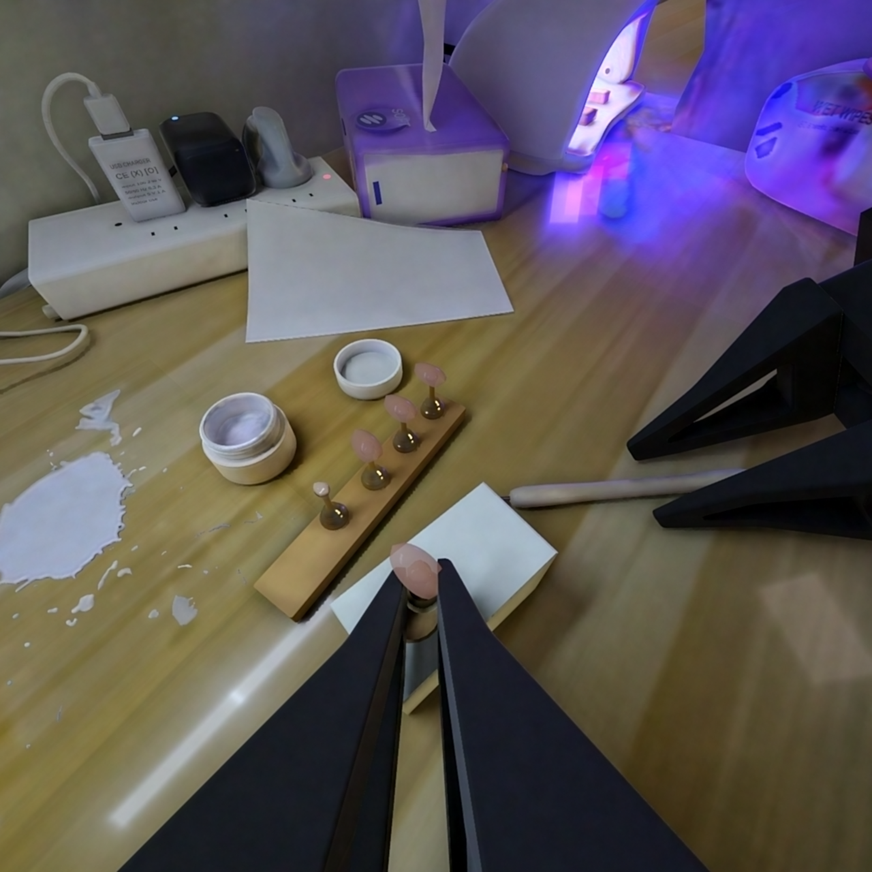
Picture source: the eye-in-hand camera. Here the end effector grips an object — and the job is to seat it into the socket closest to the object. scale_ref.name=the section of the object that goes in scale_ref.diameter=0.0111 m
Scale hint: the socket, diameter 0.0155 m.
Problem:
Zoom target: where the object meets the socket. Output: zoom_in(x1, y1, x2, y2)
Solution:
zoom_in(370, 490, 550, 670)
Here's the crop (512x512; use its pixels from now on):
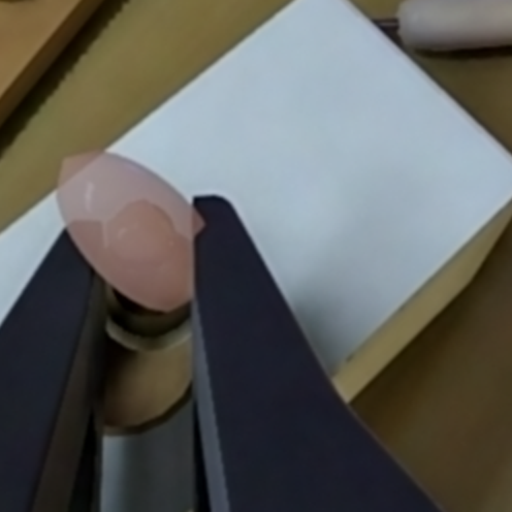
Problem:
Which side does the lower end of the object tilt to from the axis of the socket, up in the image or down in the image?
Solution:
Up
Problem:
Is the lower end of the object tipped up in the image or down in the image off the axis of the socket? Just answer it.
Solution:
Up
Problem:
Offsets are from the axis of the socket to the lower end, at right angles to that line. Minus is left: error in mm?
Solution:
3.0 mm
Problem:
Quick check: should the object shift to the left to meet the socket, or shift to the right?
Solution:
It should shift to the left.
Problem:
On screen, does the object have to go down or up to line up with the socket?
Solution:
Down
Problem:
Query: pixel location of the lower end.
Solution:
[151, 289]
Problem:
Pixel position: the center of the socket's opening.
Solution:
[120, 338]
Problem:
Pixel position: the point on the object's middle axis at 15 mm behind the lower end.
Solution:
[145, 256]
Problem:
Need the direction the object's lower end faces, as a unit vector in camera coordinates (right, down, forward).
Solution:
[0.01, 0.51, 0.86]
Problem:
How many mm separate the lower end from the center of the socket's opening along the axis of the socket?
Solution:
Can't tell exactly when looking along the axis: probably 0 to 8 mm. A look from the side would help.
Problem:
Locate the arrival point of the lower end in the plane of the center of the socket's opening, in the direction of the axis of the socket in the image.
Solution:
[152, 298]
